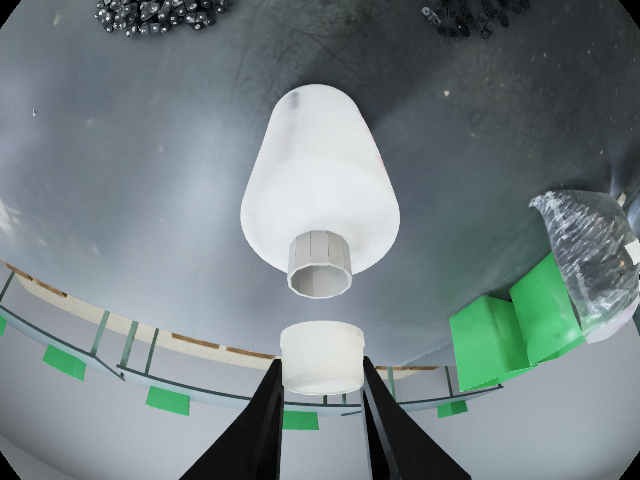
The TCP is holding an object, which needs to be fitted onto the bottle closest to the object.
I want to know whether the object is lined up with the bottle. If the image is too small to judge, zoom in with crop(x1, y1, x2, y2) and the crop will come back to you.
crop(210, 220, 420, 430)
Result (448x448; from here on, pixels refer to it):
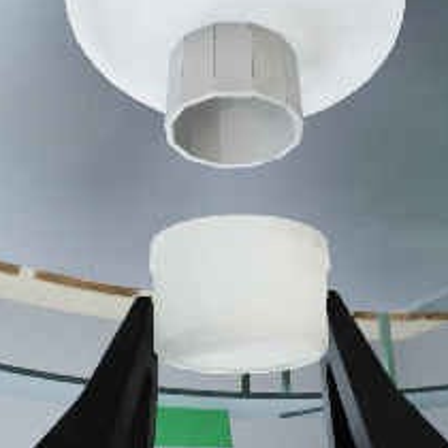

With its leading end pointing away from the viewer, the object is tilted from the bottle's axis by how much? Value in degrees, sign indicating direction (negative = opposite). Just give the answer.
2

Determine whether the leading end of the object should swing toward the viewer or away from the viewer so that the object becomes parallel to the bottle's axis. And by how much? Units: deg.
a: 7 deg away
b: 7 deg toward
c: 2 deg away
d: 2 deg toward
d

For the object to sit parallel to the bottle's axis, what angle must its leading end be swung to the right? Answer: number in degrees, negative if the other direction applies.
1

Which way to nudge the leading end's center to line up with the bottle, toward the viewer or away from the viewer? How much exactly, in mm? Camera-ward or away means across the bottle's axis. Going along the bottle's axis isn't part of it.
Toward, 12.8 mm

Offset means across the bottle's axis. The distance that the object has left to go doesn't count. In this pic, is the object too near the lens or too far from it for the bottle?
Too far
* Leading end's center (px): (239, 249)
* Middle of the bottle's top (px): (234, 133)
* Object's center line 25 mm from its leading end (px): (242, 355)
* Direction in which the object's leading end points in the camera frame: [-0.02, -0.71, 0.71]
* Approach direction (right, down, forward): [-0.01, -0.74, 0.68]
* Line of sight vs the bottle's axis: 57 deg
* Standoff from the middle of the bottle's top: 23.8 mm
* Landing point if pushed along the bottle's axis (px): (238, 161)
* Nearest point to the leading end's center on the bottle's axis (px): (235, 228)
